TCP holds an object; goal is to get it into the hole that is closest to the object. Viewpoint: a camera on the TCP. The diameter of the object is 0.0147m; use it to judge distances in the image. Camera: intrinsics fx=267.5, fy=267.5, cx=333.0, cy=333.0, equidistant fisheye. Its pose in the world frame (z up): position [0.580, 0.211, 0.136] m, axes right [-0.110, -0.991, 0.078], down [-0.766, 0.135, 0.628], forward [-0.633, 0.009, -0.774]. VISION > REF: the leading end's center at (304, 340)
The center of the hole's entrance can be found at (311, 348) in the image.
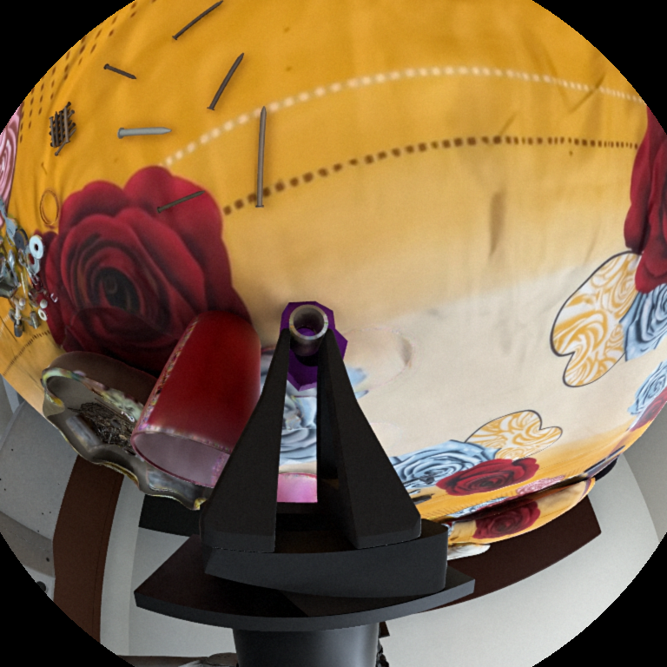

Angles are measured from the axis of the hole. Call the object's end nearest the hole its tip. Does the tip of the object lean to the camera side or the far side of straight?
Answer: It leans to the camera side, by 4°.
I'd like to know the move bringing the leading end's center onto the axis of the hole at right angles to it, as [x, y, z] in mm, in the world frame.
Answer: [-1.4, -4.0, 0.5]
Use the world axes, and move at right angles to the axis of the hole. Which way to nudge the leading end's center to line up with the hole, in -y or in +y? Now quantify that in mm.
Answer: -y, 4.0 mm
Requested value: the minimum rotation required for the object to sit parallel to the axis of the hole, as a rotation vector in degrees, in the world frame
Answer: [-1, -4, 0]
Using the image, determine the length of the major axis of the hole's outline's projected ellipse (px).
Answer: 36 px
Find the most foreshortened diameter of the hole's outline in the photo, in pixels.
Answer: 35 px
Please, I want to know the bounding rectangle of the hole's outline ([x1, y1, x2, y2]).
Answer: [293, 331, 329, 366]
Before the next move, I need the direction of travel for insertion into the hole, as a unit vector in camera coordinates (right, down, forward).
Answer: [-0.17, 0.32, 0.93]
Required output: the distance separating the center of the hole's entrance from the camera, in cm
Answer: 13.0 cm
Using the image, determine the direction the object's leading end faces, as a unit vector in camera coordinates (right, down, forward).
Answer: [-0.18, 0.38, 0.91]
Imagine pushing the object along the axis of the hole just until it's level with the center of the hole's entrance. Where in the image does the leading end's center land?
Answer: (303, 346)
